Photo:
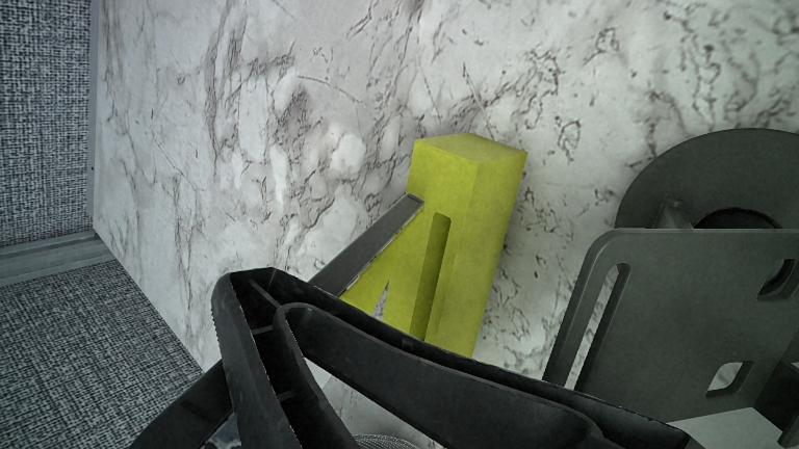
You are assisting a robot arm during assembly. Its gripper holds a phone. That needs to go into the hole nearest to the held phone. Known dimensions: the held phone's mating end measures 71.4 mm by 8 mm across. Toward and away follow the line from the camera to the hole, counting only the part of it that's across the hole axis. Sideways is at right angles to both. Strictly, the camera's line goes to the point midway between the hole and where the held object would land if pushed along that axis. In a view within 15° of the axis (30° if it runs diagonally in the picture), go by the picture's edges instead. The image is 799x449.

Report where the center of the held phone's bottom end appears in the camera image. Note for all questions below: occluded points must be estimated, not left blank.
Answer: [386, 264]
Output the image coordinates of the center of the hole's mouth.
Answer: [426, 289]
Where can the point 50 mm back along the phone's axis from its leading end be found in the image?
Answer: [336, 323]
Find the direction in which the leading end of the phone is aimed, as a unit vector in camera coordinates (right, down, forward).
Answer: [0.29, -0.30, 0.91]
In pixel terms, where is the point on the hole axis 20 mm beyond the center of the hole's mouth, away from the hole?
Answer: [397, 303]
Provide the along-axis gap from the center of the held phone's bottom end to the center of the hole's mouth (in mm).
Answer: 23.9 mm
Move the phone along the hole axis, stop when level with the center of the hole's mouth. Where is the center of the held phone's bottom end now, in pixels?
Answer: [422, 250]
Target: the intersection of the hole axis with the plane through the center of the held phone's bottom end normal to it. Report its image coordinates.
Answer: [391, 306]
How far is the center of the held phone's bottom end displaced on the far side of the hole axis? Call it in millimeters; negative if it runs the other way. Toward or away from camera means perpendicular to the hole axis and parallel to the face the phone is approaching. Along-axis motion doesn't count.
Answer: -7.1
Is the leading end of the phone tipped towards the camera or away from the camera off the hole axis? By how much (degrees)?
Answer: Away, 18.5 degrees
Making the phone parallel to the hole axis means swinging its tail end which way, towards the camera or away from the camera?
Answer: Away
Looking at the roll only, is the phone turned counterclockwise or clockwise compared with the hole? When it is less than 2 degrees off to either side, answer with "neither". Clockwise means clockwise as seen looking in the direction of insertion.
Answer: Clockwise
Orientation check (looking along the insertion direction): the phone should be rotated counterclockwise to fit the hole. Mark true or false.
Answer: True
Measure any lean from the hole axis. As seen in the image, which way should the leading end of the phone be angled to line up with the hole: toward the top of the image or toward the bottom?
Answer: bottom
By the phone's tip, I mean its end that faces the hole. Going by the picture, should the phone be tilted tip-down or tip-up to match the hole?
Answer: tip-down
